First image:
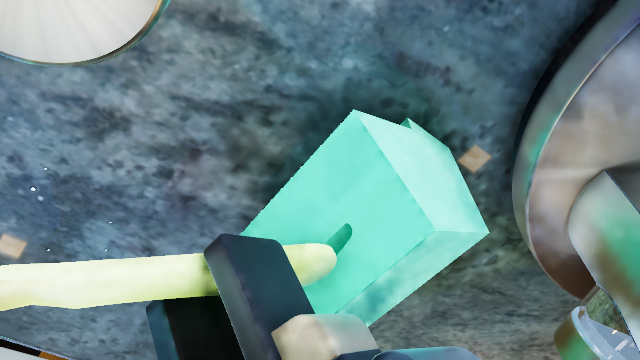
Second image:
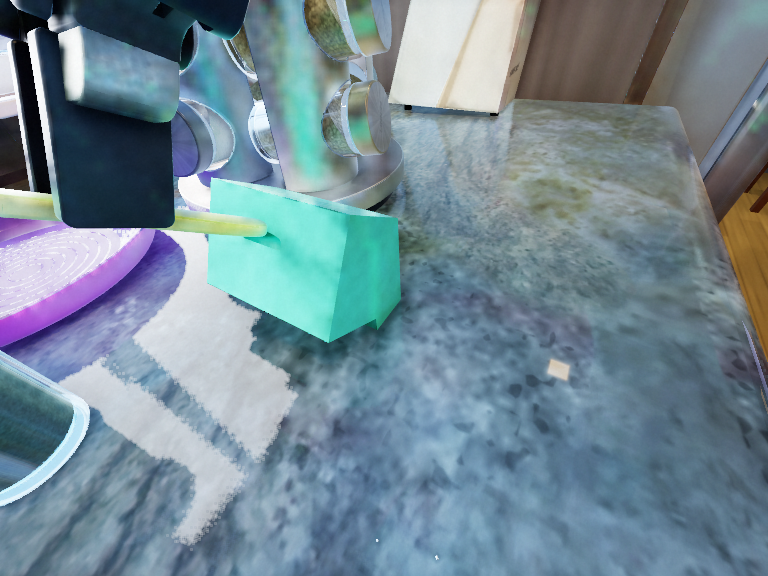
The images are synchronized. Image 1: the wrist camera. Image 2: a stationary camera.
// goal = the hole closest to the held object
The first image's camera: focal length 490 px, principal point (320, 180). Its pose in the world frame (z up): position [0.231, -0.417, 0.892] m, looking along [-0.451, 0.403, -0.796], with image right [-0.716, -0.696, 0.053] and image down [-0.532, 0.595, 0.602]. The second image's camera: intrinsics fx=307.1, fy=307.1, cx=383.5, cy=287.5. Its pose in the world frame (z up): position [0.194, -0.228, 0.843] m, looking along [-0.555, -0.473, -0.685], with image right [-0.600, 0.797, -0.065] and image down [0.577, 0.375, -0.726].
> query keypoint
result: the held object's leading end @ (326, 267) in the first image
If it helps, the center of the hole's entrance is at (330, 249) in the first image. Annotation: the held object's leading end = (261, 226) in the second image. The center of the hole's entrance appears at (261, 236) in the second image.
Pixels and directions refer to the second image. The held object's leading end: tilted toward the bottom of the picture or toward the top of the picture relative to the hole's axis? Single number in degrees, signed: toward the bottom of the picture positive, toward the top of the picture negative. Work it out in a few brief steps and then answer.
Leading end at (261, 226)
50 mm back along its center line: (101, 211)
If it were straight, that would be at (105, 224)
The difference has a component of 13.1 px toward the top of the picture
At about 3.95 px/mm, that's 13.1 / 3.95 = 3.3 mm
Its back end leans asin(3.3 / 50) = 4° that way, so its leading end points toward the bottom of the picture
So: 4
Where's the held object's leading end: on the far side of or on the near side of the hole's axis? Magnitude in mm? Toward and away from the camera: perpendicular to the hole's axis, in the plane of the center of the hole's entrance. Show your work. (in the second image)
The second image: leading end at (261, 226), hole at (261, 236)
The first image: leading end at (326, 267), hole at (330, 249)
Let g be the gap along the axis, d the offset away from the second image's camera, and s the offset downward in the second image
s ≈ -4.4 mm
In the second image it looks -0.4 mm out along the axis: 0.76 g + 0.65 d + 0.01 s = -0.4
In the first image it looks 1.4 mm out along the axis: 0.64 g - 0.51 d + 0.58 s = 1.4
Solving: g = 3.0 mm, d = -4.0 mm
So: Near side, 4.0 mm
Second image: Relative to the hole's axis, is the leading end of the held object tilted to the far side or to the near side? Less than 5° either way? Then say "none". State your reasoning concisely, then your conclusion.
If it were straight, the held object would be seen about 50° from end-on
It's seen about 51° from end-on
Its back end leans 51 - 50 = 1° to the far side, so its leading end points to the near side
So: none
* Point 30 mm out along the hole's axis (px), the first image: (264, 250)
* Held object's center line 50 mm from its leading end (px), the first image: (208, 278)
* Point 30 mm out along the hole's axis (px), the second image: (188, 238)
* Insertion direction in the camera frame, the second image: [0.47, -0.17, 0.87]
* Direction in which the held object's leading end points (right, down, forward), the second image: [0.50, -0.10, 0.86]
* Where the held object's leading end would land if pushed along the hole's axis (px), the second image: (266, 226)
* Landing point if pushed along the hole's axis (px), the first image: (332, 267)
